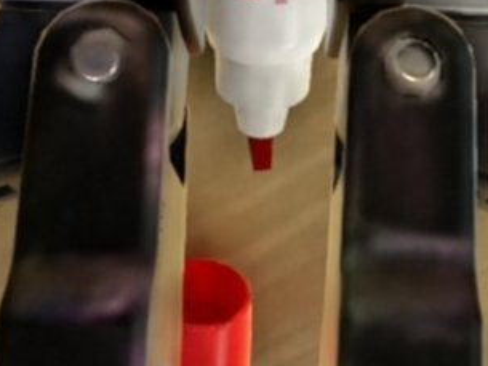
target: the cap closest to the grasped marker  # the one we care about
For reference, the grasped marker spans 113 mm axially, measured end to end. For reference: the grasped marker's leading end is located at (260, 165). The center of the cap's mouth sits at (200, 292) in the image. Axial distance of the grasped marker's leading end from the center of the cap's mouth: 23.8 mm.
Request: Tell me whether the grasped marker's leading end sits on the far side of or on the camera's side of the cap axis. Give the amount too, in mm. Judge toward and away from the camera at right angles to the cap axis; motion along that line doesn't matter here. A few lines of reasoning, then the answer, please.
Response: Leading end at (260, 165), cap at (200, 292)
Gap along the axis ≈ 23.8 mm
Pushed straight in, it lands at (245, 293)
Its miss has a component of 1.6 px away from the camera
Scale that way ≈ 4.63 px/mm
Offset = 1.6 / 4.63 = 0.3 mm
=> far side, 0.3 mm
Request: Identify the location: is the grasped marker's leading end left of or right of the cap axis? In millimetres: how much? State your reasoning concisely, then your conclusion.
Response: Leading end at (260, 165), cap at (200, 292)
Gap along the axis ≈ 23.8 mm
Pushed straight in, it lands at (245, 293)
Its miss has a component of 45.0 px right
Scale that way ≈ 6.6 px/mm
Offset = 45.0 / 6.6 = 6.8 mm
=> right, 6.8 mm
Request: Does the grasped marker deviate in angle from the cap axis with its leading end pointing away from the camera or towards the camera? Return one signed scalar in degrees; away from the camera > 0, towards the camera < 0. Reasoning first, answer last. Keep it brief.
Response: If it were straight, the grasped marker would be seen about 54° from end-on
It's seen about 54° from end-on
Its tail end leans 54 - 54 = 0°
=> 0
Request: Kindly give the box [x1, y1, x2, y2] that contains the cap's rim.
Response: [154, 261, 246, 325]
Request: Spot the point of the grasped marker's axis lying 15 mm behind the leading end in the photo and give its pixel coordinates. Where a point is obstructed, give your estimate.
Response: (264, 76)
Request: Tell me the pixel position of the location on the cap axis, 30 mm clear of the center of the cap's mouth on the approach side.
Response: (216, 126)
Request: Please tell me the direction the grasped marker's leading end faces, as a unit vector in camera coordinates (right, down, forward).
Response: [-0.07, 0.90, 0.43]
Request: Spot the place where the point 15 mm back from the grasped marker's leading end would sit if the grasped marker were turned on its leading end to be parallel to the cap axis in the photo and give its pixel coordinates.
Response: (271, 75)
